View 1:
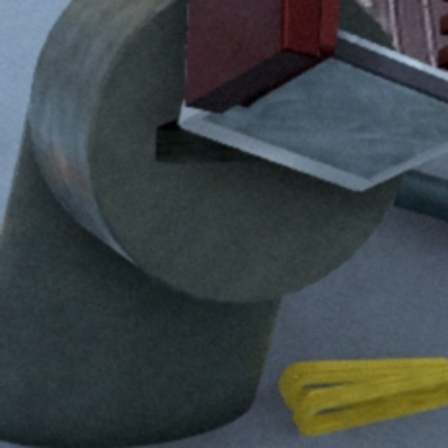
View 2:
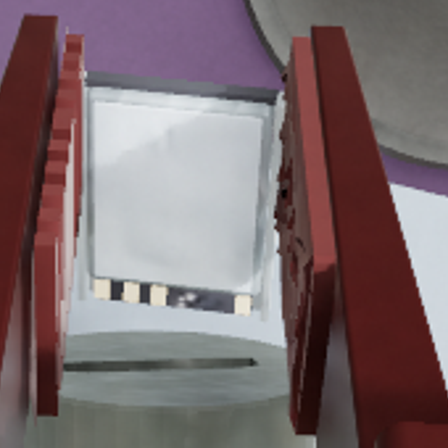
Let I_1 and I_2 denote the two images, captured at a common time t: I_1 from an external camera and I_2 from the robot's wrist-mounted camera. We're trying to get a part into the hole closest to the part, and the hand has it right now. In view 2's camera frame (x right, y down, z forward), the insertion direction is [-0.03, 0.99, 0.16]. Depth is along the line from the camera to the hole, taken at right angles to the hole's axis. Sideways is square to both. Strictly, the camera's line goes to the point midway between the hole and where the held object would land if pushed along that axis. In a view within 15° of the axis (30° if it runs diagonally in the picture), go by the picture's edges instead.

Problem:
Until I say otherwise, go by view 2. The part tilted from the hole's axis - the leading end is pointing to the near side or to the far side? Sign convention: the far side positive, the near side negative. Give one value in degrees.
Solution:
27
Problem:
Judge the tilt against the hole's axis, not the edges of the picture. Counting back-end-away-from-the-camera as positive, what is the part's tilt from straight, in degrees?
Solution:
-27 degrees
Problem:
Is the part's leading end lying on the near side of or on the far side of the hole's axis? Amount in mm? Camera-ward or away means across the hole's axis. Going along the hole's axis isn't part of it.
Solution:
Near side, 0.3 mm
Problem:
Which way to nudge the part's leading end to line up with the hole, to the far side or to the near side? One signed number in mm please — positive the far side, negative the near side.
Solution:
0.3
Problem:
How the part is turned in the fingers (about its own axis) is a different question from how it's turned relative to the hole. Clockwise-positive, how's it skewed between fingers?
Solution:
+8°
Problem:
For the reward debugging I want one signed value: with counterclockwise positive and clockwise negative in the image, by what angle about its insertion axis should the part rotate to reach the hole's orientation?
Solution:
21°
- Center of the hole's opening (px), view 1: (259, 138)
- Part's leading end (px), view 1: (273, 147)
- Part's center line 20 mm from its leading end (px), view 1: (361, 101)
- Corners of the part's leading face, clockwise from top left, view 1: (182, 99), (365, 167), (360, 192), (175, 126)
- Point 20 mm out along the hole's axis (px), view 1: (330, 176)
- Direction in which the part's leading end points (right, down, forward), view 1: [-0.63, 0.26, 0.74]
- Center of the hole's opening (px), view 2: (160, 364)
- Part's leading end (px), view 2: (174, 305)
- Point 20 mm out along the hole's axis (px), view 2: (163, 204)
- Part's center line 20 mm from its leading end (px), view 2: (178, 169)
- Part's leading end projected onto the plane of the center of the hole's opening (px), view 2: (172, 365)
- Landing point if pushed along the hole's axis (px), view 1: (248, 133)
